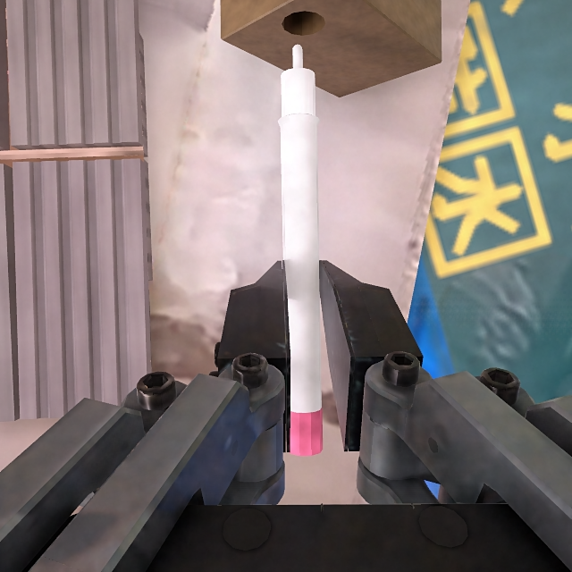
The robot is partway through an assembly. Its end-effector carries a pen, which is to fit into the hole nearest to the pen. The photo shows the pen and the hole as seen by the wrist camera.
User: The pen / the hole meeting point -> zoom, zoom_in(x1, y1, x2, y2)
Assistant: zoom_in(120, 0, 350, 230)
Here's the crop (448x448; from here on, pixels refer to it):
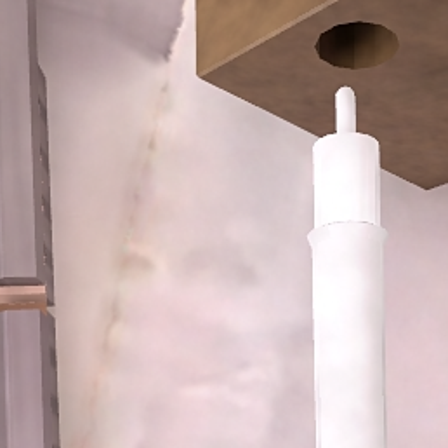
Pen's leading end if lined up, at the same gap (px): (357, 98)
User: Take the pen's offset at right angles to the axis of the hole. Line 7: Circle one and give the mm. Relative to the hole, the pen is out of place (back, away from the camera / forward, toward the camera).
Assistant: Forward, toward the camera, 3.2 mm
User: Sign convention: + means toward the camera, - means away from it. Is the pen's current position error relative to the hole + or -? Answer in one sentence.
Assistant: The error is +.
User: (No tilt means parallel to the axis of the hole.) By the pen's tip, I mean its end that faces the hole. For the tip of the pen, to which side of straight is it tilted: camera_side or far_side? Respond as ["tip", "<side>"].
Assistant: ["tip", "camera_side"]
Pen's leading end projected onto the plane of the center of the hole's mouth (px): (344, 34)
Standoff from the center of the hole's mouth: 0.0077 m
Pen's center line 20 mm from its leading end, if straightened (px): (346, 226)
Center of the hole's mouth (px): (357, 46)
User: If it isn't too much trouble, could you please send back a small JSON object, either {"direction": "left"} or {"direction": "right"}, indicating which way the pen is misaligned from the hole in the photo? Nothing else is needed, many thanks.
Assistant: {"direction": "left"}
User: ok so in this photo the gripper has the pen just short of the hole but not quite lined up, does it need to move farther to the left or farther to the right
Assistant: farther to the right
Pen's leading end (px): (345, 87)
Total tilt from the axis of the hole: 2 degrees
